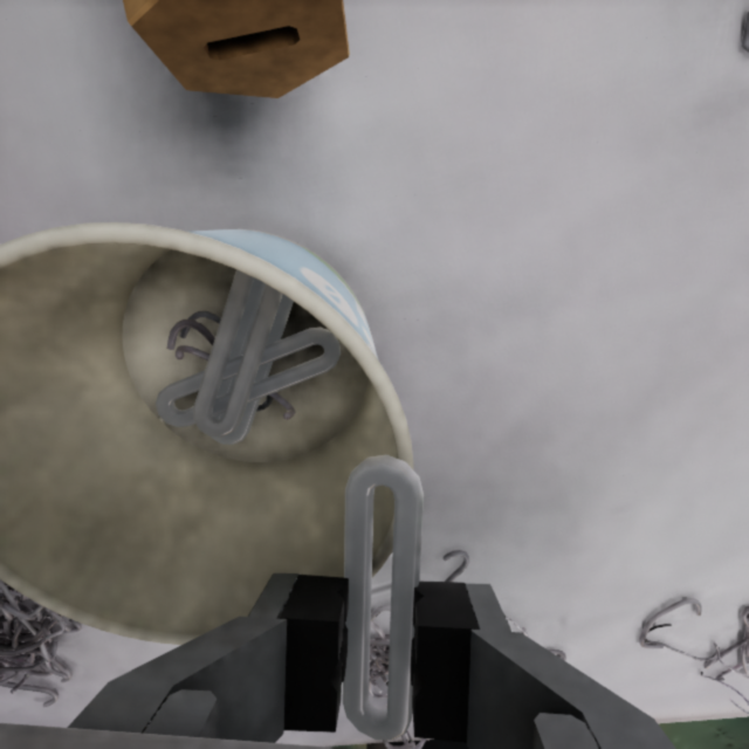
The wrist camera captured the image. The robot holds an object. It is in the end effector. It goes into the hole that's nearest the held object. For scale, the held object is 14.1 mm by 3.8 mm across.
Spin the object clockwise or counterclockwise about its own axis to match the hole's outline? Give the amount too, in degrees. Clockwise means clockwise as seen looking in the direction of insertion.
13 degrees clockwise
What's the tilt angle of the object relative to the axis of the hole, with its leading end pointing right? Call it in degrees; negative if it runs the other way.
11
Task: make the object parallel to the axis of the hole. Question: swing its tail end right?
Yes
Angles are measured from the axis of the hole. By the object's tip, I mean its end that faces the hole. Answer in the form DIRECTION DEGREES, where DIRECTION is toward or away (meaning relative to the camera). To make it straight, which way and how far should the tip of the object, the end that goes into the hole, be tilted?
away 5
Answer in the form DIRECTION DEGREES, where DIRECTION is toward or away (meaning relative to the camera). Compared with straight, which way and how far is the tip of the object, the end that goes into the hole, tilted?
toward 5
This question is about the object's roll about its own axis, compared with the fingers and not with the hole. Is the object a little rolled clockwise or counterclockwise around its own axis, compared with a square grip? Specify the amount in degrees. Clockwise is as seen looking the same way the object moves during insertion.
11 degrees counterclockwise
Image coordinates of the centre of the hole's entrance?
(252, 43)
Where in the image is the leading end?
(385, 456)
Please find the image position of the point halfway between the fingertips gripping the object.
(380, 610)
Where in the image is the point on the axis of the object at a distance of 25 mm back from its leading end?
(381, 581)
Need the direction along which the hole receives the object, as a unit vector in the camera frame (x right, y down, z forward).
[-0.17, -0.98, -0.12]
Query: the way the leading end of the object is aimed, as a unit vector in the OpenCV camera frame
[0.02, -0.98, -0.19]
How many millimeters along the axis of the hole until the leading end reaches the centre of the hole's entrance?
70.0 mm
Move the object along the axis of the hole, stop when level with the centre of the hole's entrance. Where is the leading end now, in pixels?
(309, 32)
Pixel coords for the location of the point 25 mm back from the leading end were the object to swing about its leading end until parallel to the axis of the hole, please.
(408, 585)
